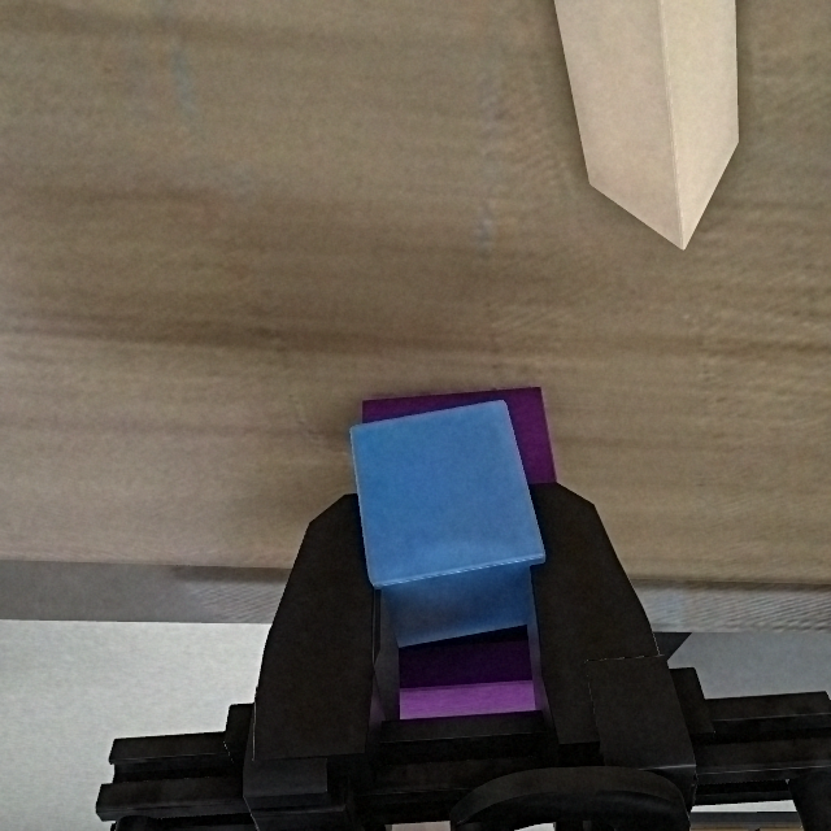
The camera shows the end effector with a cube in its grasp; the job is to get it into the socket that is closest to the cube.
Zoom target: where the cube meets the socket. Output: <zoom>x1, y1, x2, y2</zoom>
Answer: <zoom>290, 440, 610, 760</zoom>
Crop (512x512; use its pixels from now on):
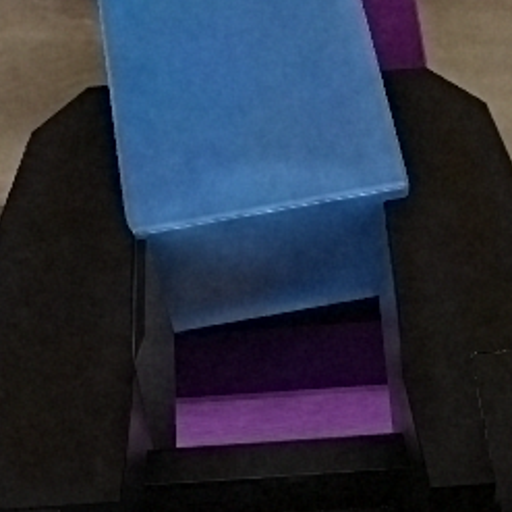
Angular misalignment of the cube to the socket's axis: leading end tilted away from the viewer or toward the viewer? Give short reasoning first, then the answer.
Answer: If it were straight, the cube would be seen about 28° from end-on
It's seen about 24° from end-on
Its rear end leans 28 - 24 = 4° toward the viewer, so its leading end points away from the viewer
Answer: Away
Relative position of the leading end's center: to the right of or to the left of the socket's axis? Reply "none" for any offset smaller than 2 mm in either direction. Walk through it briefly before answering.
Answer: Leading end at (258, 192), socket at (282, 210)
Gap along the axis ≈ 11.6 mm
Pushed straight in, it lands at (261, 237)
Its miss has a component of 22.3 px to the left
Scale that way ≈ 7.99 px/mm
Offset = 22.3 / 7.99 = 2.8 mm
Answer: Left
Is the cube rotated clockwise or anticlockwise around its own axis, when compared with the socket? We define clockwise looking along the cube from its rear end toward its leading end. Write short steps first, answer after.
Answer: Across its leading end, its midline runs from (144, 212) to (371, 172)
Matched to the socket, that would run from (143, 201) to (373, 183)
So it's rolled about 6° anticlockwise
Answer: Anticlockwise
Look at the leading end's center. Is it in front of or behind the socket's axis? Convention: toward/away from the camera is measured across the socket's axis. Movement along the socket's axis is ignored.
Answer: In front
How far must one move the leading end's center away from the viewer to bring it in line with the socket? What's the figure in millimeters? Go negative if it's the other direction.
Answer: 3.6
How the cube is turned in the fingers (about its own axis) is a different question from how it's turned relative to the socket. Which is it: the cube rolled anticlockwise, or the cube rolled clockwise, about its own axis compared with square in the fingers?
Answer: Anticlockwise
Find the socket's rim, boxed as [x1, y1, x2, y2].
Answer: [169, 98, 410, 334]
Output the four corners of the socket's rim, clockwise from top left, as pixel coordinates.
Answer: (169, 113), (378, 98), (410, 319), (175, 334)
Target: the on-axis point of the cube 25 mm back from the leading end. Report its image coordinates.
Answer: (244, 90)
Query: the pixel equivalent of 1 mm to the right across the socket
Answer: 7.9
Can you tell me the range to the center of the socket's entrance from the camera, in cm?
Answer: 17.0 cm
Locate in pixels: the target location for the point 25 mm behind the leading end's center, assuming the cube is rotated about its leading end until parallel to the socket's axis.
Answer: (248, 74)
